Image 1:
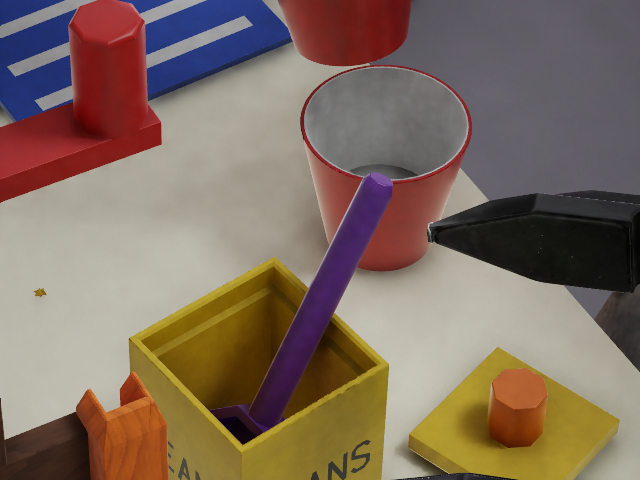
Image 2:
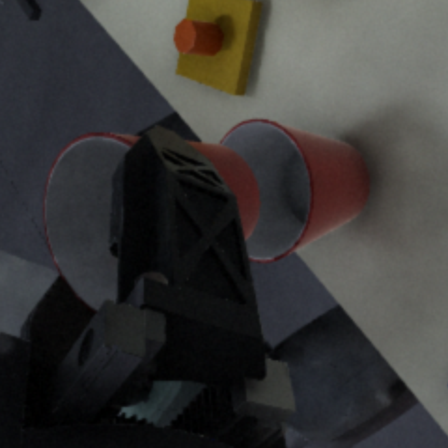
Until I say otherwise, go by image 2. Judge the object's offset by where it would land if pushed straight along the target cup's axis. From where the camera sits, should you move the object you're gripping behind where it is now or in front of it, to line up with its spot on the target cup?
Behind
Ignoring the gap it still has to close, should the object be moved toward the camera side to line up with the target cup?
No
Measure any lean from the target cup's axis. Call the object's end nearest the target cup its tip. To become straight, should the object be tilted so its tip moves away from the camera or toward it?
It should be tilted so its tip moves toward the camera.
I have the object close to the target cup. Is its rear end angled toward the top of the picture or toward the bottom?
Bottom
